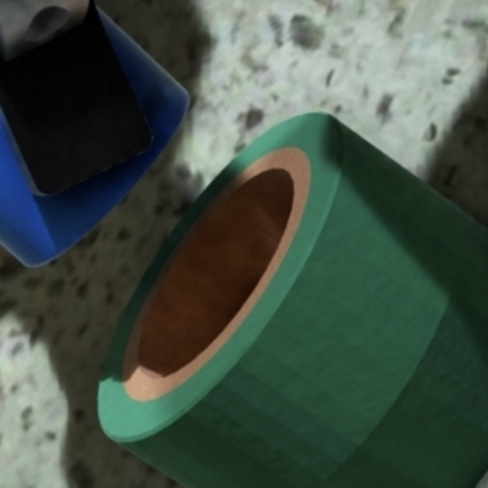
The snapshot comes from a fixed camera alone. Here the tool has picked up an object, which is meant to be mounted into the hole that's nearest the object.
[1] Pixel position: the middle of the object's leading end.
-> (110, 182)
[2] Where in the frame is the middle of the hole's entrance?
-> (214, 272)
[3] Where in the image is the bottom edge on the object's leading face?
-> (30, 270)
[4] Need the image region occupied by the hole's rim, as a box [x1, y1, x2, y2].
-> [138, 168, 294, 379]
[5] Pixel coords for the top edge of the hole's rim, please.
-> (285, 169)
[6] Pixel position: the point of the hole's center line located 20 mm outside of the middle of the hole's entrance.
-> (123, 209)
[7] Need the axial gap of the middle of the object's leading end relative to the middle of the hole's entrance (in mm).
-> 20.0 mm
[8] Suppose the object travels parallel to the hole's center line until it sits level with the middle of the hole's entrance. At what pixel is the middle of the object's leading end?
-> (199, 243)
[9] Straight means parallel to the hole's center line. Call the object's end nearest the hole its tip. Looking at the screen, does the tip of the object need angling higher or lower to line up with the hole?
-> Higher
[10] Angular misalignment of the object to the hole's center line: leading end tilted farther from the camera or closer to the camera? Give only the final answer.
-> Closer
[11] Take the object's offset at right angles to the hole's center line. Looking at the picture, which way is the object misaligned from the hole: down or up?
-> Up
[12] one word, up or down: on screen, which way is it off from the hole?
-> up
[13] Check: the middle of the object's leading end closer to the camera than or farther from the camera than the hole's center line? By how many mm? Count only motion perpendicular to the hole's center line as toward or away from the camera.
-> Farther, 16.0 mm
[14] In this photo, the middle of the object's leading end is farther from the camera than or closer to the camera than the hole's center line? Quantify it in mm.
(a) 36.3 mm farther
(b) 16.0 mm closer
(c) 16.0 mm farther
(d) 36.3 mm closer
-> c
